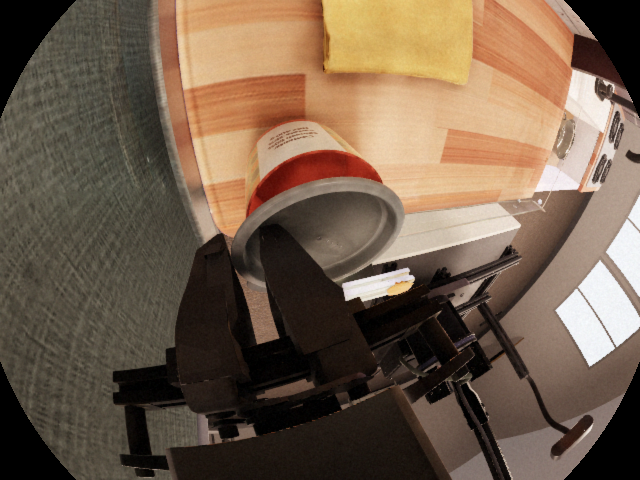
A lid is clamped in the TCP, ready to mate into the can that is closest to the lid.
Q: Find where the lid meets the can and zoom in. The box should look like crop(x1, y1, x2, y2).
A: crop(150, 80, 440, 370)
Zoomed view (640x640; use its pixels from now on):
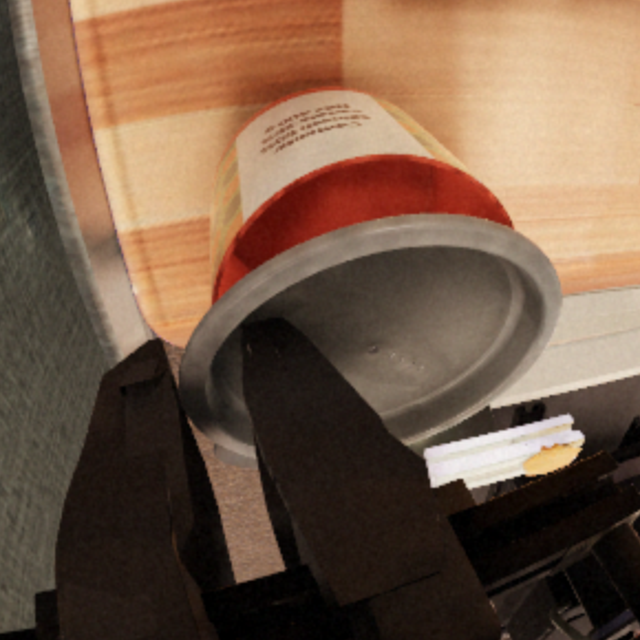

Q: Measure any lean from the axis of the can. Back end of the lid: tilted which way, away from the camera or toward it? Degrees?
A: Away from the camera, 13°

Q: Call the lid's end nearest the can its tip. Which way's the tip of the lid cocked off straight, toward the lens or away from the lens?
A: Toward

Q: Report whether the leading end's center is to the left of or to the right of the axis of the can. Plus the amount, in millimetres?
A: left, 3.2 mm

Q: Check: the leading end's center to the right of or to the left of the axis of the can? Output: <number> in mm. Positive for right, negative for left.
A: -3.2

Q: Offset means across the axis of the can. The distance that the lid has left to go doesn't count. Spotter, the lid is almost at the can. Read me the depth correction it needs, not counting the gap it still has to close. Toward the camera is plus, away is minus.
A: -3.6 mm

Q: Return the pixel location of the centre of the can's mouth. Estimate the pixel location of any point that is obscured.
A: [375, 308]

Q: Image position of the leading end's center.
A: [371, 344]

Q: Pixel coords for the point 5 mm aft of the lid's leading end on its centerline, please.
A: [379, 367]

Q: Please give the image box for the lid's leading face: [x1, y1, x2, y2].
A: [209, 219, 519, 424]

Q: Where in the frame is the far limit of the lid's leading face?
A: [401, 407]

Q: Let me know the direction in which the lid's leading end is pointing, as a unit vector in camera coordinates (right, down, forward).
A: [-0.27, -0.80, 0.54]

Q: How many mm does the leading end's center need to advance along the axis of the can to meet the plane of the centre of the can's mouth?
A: 12.9 mm

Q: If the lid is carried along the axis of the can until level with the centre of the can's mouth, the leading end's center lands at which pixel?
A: [354, 301]

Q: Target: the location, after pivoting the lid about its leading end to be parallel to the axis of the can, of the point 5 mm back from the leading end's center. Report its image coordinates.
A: [379, 363]
